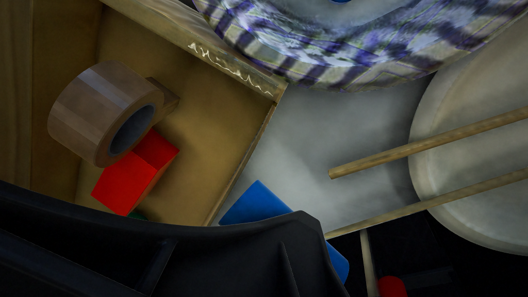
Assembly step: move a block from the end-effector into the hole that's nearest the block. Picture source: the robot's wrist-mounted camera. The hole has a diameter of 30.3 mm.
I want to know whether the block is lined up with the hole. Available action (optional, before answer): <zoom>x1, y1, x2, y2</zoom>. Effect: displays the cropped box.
<zoom>10, 10, 280, 280</zoom>
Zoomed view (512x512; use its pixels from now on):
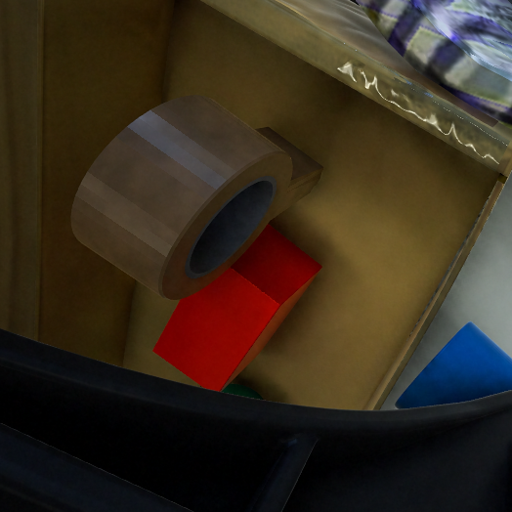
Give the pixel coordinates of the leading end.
(432, 361)
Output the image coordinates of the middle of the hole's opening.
(234, 227)
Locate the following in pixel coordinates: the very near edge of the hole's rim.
(216, 215)
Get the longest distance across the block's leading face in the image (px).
114 px
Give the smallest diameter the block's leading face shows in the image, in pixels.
4 px
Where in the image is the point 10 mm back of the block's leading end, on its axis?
(460, 387)
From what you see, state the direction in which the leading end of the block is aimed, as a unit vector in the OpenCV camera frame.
[-0.74, -0.66, 0.09]
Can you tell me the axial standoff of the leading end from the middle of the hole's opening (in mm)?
63.0 mm
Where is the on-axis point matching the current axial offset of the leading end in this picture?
(428, 363)
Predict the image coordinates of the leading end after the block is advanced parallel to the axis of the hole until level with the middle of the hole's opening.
(229, 219)
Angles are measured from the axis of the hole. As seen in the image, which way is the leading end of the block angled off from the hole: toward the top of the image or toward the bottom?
top
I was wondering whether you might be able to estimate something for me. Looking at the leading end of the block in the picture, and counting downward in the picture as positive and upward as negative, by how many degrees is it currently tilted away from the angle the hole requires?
-8°
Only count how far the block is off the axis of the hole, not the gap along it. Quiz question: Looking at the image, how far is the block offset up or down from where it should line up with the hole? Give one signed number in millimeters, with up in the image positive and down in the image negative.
+1.0 mm
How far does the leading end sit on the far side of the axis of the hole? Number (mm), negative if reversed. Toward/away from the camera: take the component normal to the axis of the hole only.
-6.2
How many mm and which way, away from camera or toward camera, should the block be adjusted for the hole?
6.2 mm away from the camera.
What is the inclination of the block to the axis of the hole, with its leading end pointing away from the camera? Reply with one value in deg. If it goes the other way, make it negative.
10
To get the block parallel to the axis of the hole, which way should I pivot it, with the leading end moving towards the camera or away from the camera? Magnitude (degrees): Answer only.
towards, 10°
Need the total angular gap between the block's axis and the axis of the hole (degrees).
12°
